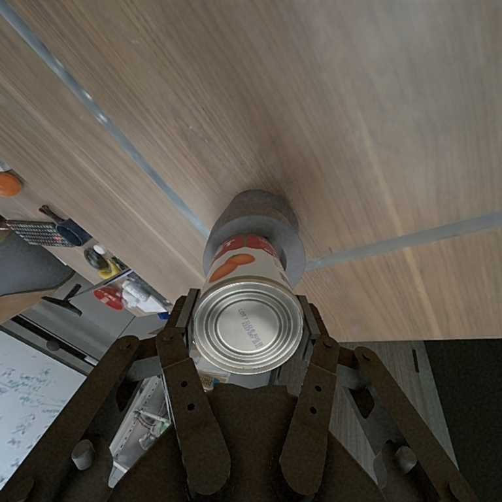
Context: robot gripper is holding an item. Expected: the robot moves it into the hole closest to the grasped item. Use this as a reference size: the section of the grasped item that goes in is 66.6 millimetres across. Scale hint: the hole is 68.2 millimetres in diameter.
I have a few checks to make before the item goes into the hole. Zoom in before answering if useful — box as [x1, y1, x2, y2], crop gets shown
[110, 180, 350, 420]
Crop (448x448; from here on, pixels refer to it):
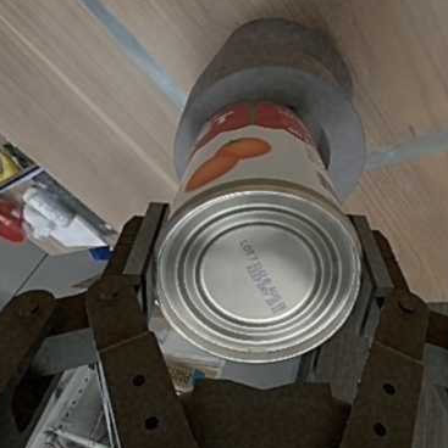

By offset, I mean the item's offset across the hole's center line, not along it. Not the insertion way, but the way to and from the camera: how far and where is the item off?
5.2 mm too close to the camera

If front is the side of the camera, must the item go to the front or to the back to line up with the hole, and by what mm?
To the back, 5.2 mm.

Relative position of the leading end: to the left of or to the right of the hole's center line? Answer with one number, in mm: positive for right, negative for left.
-8.9

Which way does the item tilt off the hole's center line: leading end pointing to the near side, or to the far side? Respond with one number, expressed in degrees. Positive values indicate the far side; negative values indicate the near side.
7

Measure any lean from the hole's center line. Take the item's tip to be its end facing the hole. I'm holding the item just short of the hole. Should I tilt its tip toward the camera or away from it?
Toward the camera.

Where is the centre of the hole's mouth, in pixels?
(270, 159)

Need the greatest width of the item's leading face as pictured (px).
120

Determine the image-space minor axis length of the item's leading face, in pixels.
112

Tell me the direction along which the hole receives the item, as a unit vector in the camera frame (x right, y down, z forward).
[-0.05, -0.43, 0.90]

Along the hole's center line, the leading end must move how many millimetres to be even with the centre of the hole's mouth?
5.0 mm

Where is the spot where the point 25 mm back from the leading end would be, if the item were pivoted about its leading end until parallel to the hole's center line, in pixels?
(256, 182)

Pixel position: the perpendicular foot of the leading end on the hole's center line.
(271, 164)

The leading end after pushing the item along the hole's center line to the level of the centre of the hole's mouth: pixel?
(254, 153)
